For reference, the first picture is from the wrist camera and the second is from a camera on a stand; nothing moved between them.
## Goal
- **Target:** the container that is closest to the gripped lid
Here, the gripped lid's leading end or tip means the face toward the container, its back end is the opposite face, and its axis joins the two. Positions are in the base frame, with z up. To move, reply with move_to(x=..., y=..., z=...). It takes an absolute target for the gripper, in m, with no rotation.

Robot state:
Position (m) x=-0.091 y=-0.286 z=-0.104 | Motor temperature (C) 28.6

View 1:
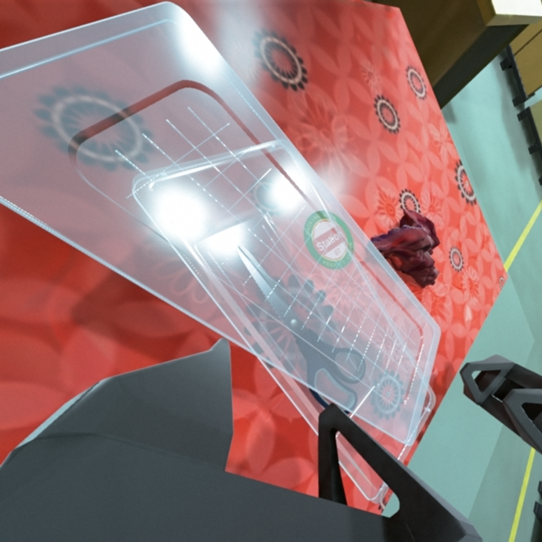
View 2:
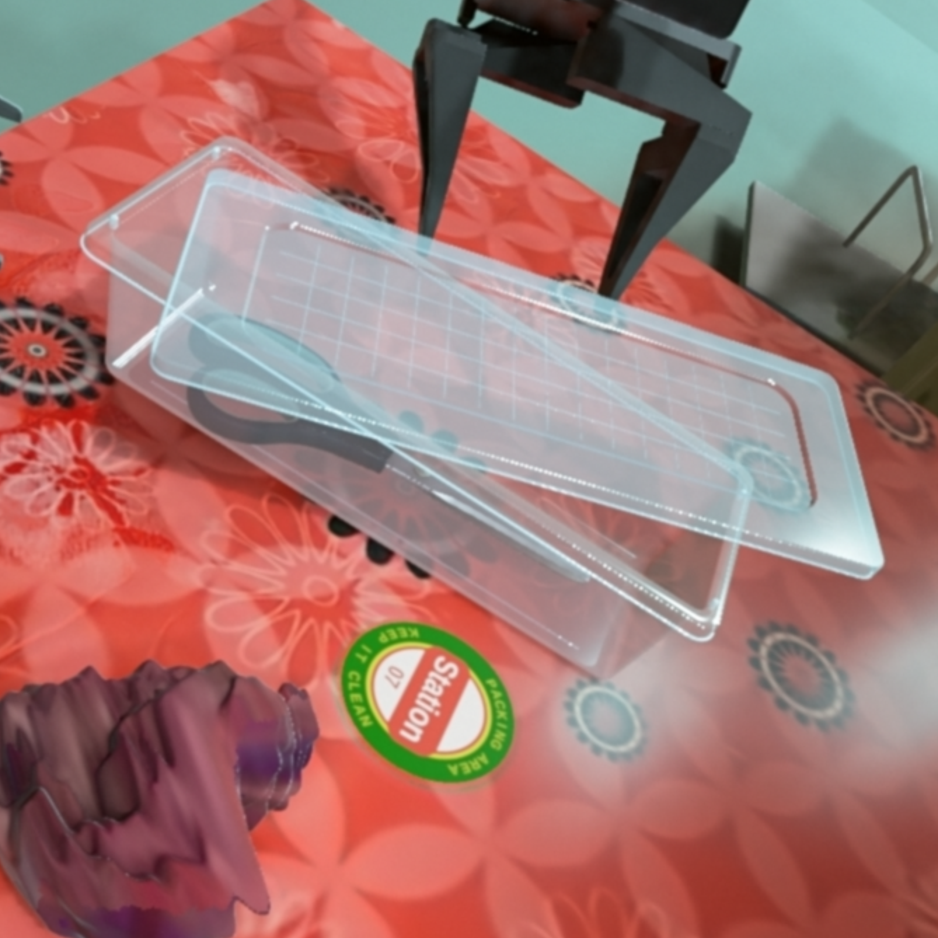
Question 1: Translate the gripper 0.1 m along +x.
move_to(x=0.009, y=-0.286, z=-0.104)

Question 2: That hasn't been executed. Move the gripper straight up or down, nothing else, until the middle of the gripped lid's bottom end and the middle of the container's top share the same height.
move_to(x=-0.091, y=-0.286, z=-0.119)

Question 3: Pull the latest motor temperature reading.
28.6 C
